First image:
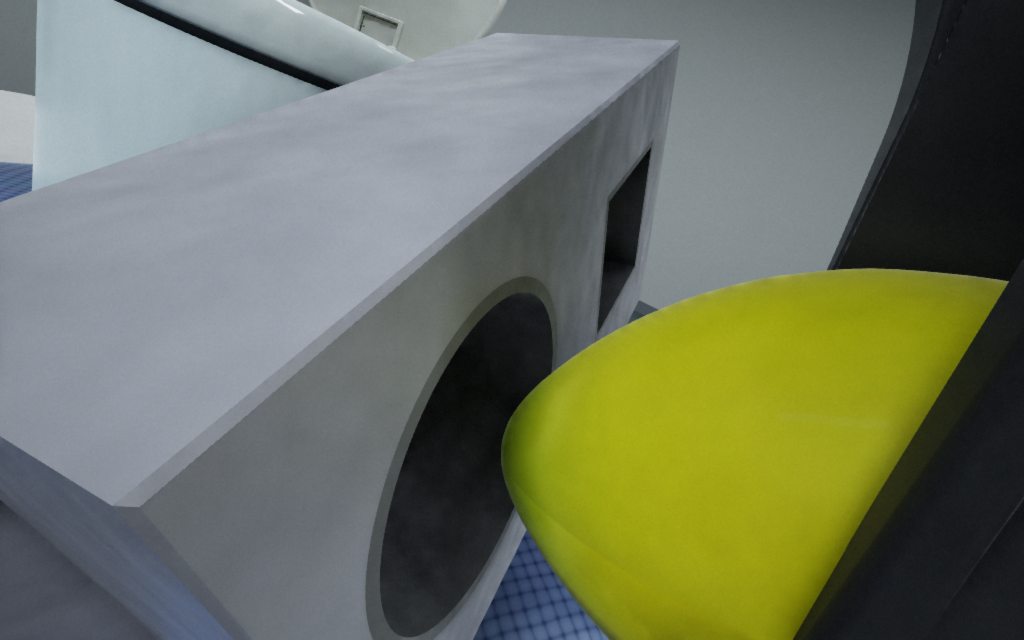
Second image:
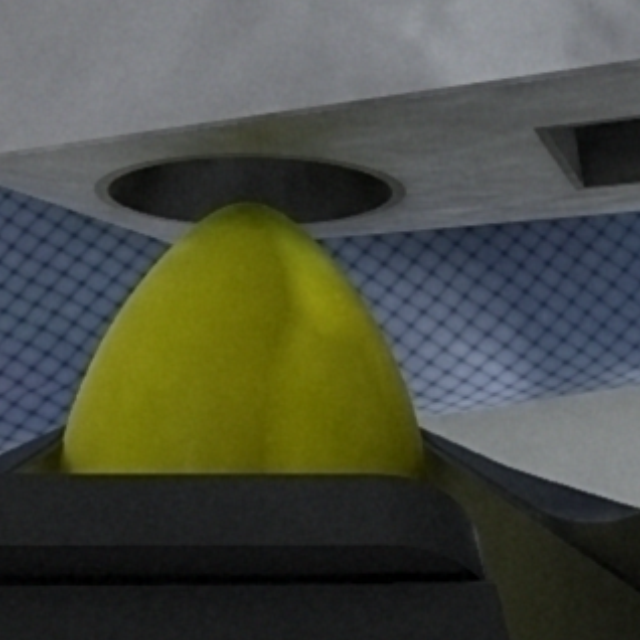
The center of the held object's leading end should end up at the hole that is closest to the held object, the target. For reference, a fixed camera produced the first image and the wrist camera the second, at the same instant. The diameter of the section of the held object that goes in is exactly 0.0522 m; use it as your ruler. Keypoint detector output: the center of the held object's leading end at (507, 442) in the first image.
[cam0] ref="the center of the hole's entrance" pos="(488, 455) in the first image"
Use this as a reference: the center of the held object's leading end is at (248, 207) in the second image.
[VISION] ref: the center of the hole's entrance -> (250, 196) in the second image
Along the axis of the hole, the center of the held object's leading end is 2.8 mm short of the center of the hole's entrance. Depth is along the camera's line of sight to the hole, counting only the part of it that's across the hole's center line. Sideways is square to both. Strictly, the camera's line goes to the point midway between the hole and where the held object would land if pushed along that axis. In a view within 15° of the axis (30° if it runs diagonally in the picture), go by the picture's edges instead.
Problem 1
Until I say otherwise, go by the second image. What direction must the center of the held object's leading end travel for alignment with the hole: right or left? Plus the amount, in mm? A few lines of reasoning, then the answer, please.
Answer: Leading end at (248, 207), hole at (250, 196)
Gap along the axis ≈ 2.8 mm
Pushed straight in, it lands at (248, 191)
Its miss has a component of 2.2 px left
Scale that way ≈ 5.4 px/mm
Offset = 2.2 / 5.4 = 0.4 mm
=> right, 0.4 mm

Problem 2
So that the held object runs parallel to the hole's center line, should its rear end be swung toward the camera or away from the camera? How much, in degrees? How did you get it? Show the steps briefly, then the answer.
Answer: If it were straight, the held object would be seen about 78° from end-on
It's seen about 68° from end-on
Its rear end leans 78 - 68 = 10° toward the camera, so its leading end points away from the camera
=> away, 10°

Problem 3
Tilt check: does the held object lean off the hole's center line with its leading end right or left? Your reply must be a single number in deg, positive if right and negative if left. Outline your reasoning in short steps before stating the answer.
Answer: Leading end at (248, 207)
30 mm back along its center line: (243, 389)
If it were straight, that would be at (244, 394)
The difference has a component of 0.9 px left
At about 6.17 px/mm, that's 0.9 / 6.17 = 0.1 mm
Its rear end leans asin(0.1 / 30) = 0° that way
=> 0

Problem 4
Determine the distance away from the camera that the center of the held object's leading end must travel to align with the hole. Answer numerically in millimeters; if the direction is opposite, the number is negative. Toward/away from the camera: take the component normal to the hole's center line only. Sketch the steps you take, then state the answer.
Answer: The second image: leading end at (248, 207), hole at (250, 196)
The first image: leading end at (507, 442), hole at (488, 455)
Let g be the gap along the axis, d the offset away from the second image's camera, and s the offset to the right in the second image
s ≈ -0.4 mm
In the second image it looks 1.9 mm out along the axis: 0.97 g + 0.23 d = 1.9
In the first image it looks -2.9 mm across the axis (down is positive): 0.86 d - 0.5 s = -2.9
Solving: g = 2.8 mm, d = -3.6 mm
=> 3.6
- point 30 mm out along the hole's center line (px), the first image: (683, 531)
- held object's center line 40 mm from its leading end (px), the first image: (807, 500)
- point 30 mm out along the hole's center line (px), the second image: (247, 376)
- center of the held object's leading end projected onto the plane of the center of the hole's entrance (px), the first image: (491, 436)

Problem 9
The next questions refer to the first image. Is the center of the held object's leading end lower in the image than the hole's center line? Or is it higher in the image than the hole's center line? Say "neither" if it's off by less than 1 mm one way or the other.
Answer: higher

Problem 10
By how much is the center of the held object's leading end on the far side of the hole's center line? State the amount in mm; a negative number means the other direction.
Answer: -2.1

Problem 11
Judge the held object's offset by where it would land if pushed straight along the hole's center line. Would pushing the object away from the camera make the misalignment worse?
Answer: No
